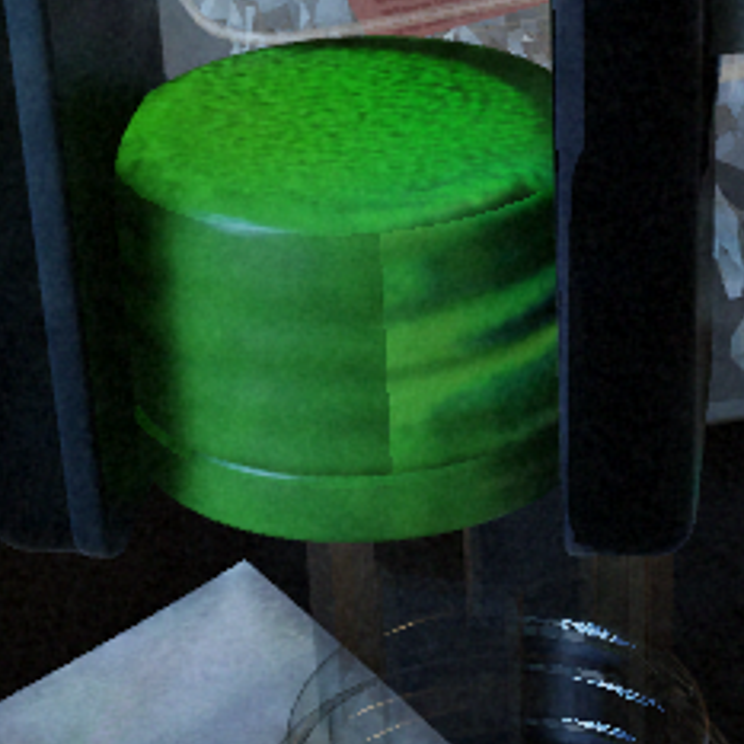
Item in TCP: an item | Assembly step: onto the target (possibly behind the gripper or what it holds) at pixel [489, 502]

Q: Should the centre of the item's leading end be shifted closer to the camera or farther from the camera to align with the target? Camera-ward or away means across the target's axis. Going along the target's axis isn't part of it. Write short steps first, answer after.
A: Lower end at [368, 424], target at [489, 502]
Gap along the axis ≈ 5.7 mm
Pushed straight on, it lands at [374, 515]
Its miss has a component of 7.0 px closer to the camera
Scale that way ≈ 9.22 px/mm
Offset = 7.0 / 9.22 = 0.8 mm
Answer: Farther
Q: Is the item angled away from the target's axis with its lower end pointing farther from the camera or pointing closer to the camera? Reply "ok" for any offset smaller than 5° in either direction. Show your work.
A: If it were straight, the item would be seen about 61° from end-on
It's seen about 62° from end-on
Its top leans 62 - 61 = 1° farther from the camera, so its lower end points closer to the camera
Answer: ok
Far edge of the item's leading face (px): [367, 318]
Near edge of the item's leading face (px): [370, 546]
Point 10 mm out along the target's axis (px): [483, 341]
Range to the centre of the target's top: 16.1 cm
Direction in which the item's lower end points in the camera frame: [0.05, 0.82, 0.57]
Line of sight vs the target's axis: 59°
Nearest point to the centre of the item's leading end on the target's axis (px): [486, 411]
